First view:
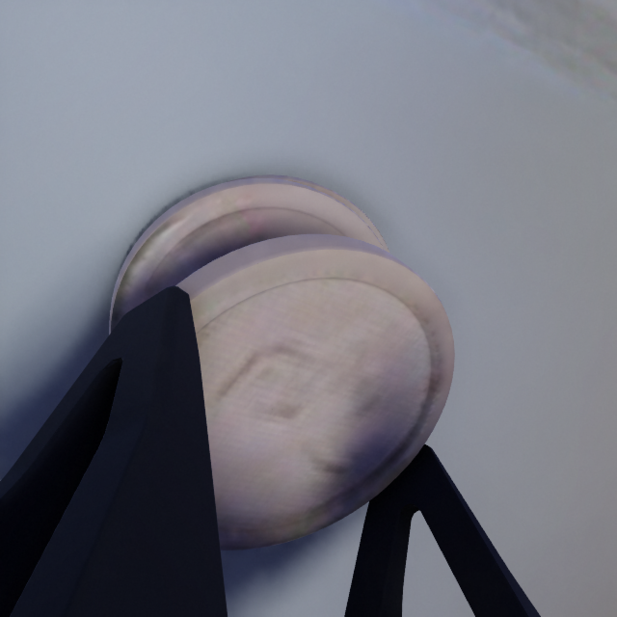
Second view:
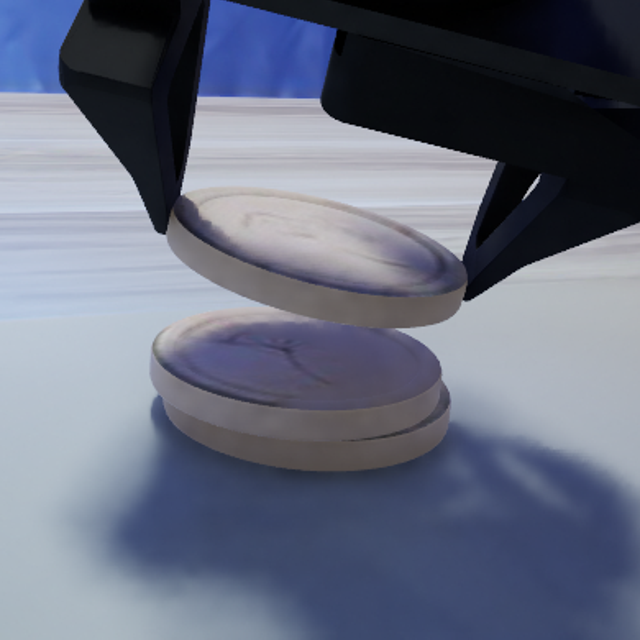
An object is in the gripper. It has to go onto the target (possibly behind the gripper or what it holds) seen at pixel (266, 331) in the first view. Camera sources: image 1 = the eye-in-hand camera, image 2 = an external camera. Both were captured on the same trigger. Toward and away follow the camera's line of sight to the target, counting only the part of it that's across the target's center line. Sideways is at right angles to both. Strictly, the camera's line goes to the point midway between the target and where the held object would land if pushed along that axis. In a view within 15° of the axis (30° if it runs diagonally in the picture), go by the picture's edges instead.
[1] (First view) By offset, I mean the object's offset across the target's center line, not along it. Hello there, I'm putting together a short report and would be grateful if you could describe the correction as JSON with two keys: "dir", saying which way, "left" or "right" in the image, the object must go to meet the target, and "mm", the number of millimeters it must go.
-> {"dir": "right", "mm": 3.3}
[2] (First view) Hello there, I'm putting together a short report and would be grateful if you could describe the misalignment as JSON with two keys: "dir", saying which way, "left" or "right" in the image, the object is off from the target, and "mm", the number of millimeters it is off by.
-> {"dir": "left", "mm": 3.3}
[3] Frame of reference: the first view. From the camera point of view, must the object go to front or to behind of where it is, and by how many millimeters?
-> To front, 3.9 mm
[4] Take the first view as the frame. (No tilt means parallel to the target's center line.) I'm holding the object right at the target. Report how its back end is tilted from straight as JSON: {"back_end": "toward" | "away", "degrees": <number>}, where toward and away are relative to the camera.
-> {"back_end": "away", "degrees": 9}
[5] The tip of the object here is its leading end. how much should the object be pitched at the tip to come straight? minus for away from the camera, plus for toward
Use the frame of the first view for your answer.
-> -9°
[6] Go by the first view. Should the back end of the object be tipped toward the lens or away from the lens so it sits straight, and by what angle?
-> Toward the lens, 9°
